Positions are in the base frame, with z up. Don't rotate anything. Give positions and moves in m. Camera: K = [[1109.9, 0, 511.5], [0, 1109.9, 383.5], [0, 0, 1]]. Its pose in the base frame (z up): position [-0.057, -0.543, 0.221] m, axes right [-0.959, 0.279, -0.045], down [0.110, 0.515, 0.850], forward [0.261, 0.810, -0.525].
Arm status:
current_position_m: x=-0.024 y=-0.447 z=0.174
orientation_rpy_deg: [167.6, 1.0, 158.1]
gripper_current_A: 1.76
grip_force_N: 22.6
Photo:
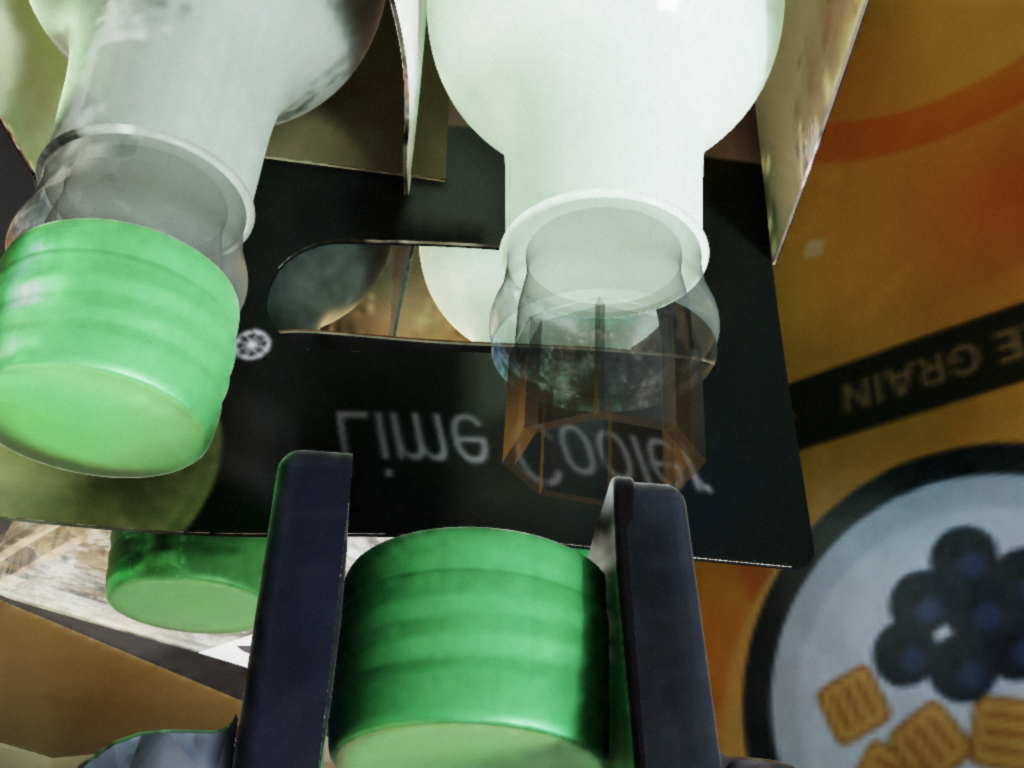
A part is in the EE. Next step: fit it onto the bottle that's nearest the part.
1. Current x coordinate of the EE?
-0.024 m
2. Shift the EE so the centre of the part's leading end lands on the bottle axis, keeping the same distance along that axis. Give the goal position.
x=-0.035 y=-0.441 z=0.174
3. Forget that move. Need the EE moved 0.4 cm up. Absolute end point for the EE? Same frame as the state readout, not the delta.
x=-0.024 y=-0.447 z=0.178
